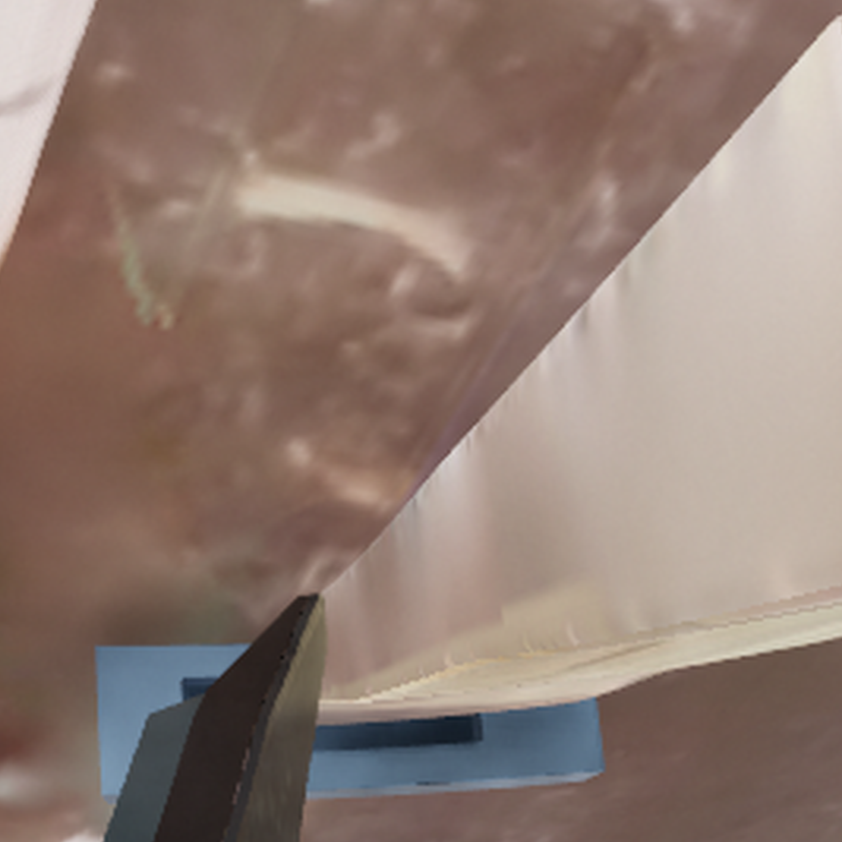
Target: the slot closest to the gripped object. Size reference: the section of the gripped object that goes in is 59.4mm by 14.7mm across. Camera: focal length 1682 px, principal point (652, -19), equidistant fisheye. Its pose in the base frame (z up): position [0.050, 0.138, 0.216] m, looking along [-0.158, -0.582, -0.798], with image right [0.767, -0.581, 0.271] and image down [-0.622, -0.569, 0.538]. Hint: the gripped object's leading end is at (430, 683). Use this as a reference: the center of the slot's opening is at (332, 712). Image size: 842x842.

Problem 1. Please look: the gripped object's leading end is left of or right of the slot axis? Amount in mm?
Right, 18 mm
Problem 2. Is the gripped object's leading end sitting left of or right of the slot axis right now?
Right
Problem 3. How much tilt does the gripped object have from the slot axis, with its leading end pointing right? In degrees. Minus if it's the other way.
-1
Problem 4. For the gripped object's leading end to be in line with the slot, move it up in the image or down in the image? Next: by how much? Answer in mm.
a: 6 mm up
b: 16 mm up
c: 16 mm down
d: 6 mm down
d
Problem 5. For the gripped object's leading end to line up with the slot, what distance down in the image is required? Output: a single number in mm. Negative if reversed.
6
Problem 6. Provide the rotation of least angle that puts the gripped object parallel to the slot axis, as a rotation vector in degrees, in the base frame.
[-4, 4, 0]
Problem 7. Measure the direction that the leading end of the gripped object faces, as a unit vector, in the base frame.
[-0.60, -0.60, -0.52]
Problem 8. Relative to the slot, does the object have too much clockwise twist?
No.
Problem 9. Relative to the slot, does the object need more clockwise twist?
Yes.
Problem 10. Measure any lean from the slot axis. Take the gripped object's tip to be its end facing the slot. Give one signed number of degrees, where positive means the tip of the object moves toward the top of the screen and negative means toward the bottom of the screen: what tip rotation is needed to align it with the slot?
-6
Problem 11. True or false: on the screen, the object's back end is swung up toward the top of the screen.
False
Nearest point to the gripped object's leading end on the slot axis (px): (336, 705)
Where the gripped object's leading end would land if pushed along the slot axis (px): (423, 691)
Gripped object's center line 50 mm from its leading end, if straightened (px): (465, 642)
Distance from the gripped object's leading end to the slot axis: 19 mm
